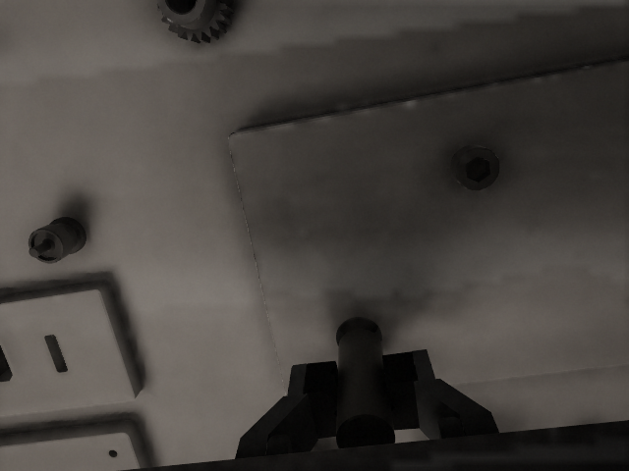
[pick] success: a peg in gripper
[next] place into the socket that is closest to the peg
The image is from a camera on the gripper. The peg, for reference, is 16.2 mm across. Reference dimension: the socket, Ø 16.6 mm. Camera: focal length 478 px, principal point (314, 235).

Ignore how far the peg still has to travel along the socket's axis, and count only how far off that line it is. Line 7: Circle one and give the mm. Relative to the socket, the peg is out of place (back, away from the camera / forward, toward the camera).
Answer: Back, away from the camera, 4 mm
